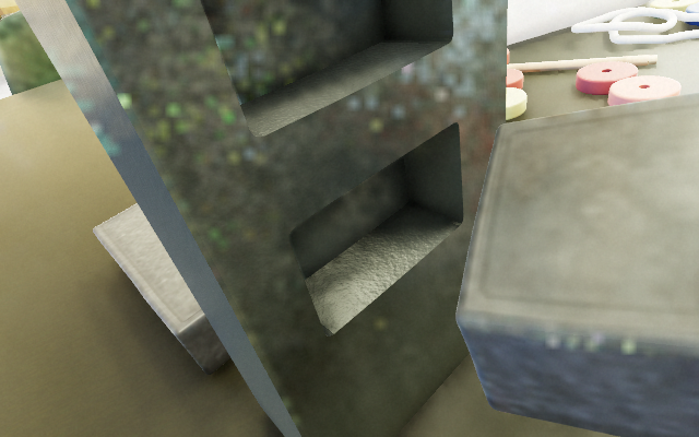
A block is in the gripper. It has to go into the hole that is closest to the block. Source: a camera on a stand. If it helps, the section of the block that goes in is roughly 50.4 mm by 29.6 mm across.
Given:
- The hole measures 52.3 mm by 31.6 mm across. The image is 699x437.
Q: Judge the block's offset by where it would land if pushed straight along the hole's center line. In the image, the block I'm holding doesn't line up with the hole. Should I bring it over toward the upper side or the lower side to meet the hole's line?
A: lower

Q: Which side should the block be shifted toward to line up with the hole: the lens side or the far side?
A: the lens side

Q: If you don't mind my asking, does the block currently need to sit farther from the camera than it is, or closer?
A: closer

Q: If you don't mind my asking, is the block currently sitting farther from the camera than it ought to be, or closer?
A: farther

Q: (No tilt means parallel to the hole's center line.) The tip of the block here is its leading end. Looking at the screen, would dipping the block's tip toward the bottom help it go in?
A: No

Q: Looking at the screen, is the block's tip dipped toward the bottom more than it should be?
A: Yes

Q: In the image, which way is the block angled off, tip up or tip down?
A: Tip down

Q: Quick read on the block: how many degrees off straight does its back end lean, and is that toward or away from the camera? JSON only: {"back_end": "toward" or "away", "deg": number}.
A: {"back_end": "away", "deg": 9}
